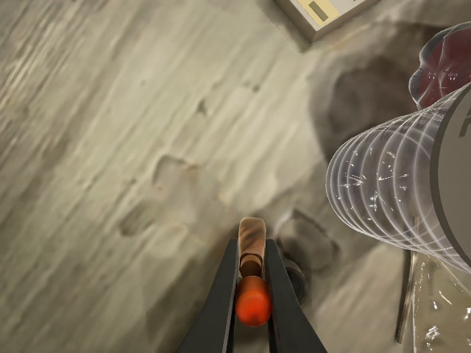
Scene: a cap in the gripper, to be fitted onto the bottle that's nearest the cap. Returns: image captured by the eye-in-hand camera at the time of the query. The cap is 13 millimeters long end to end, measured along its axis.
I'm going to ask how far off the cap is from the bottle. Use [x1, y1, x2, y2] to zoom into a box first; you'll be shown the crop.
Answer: [210, 240, 310, 340]
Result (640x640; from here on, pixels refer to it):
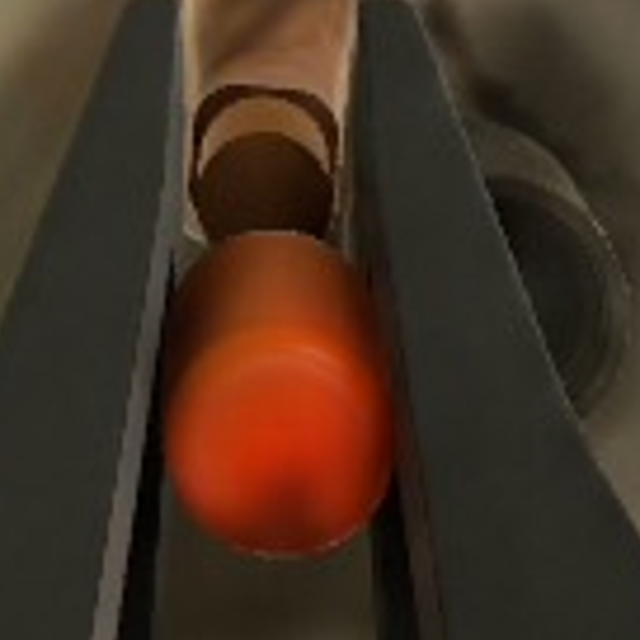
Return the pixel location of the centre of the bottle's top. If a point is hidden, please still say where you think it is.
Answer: [264, 201]
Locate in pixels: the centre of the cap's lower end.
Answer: [272, 330]
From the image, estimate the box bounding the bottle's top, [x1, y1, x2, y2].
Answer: [194, 131, 333, 270]
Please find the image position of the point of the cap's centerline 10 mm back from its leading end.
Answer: [277, 416]
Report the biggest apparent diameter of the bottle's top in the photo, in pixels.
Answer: 141
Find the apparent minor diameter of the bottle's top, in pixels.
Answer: 136
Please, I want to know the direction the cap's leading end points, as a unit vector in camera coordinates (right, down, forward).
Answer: [0.04, -0.02, 1.00]
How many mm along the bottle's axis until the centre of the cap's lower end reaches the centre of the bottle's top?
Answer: 16 mm
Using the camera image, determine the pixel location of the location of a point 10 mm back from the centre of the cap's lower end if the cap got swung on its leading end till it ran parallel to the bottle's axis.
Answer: [274, 404]
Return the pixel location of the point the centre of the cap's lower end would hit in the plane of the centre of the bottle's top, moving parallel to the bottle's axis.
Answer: [271, 236]
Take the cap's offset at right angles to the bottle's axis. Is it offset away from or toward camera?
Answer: Away
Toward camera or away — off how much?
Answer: 2 mm away from the camera.
